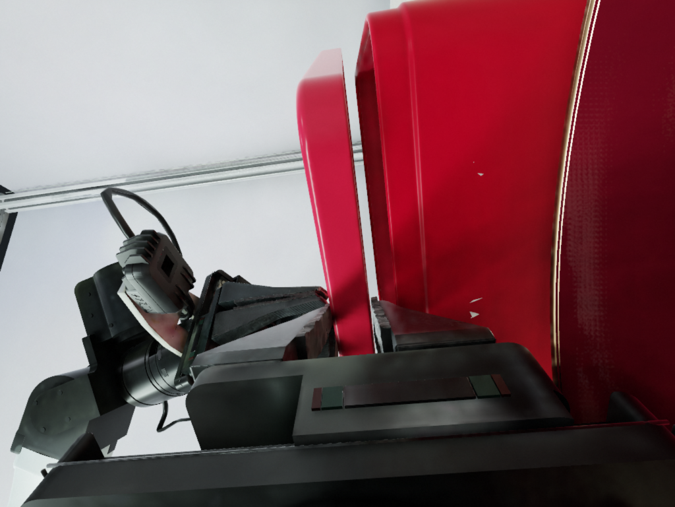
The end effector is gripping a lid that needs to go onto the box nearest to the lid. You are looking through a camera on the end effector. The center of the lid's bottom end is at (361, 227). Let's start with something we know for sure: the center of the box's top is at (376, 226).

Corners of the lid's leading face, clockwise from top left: (341, 46), (366, 268), (388, 467), (343, 80)
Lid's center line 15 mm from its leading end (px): (336, 230)
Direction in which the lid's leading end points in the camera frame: [0.99, -0.11, -0.07]
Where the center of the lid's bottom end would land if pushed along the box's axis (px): (375, 226)

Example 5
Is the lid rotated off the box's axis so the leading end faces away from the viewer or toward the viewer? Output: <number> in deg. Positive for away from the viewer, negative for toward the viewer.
-0.6

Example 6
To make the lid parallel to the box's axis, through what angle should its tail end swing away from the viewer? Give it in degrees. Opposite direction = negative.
-0.6

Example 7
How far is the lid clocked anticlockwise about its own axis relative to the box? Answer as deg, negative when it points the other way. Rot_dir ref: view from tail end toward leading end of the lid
-11.9

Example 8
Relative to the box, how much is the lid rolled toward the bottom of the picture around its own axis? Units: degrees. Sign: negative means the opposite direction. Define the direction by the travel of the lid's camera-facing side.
11.9

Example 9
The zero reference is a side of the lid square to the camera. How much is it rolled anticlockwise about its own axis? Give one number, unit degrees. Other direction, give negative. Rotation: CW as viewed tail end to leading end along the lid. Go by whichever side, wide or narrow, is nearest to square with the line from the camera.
-27.7
